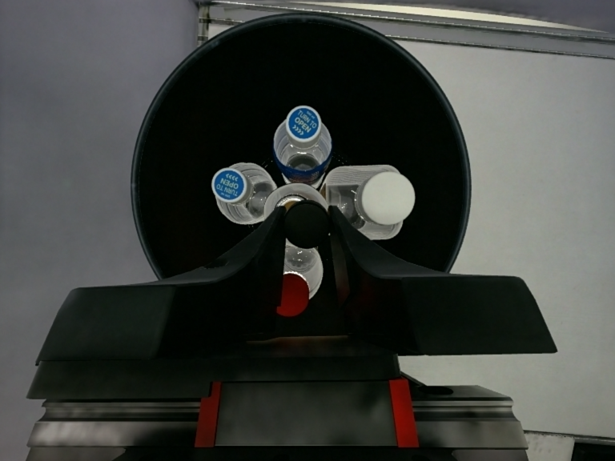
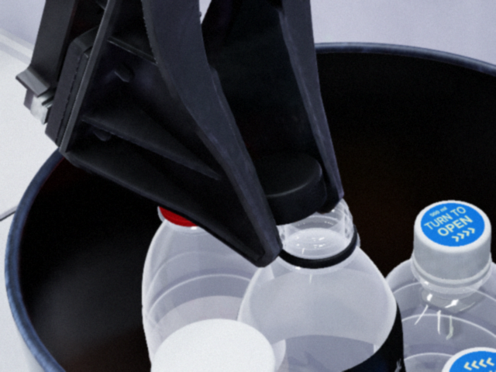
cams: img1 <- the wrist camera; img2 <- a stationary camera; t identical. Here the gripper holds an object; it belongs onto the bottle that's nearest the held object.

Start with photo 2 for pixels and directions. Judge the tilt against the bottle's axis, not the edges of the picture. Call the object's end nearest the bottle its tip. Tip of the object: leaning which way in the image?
Right

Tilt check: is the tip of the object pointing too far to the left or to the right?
right

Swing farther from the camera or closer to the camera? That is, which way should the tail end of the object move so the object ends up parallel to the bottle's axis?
Closer

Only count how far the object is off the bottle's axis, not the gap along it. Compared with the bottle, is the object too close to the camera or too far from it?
Too close

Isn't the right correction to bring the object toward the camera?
No
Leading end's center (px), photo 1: (306, 222)
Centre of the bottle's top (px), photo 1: (292, 215)
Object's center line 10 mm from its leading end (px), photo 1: (306, 226)
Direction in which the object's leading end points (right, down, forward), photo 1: [0.02, -0.26, 0.96]
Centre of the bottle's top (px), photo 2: (313, 210)
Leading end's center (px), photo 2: (284, 201)
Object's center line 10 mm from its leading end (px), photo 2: (278, 177)
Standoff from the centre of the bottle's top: 0.009 m
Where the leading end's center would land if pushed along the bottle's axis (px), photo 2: (285, 221)
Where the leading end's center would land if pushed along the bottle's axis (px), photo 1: (307, 221)
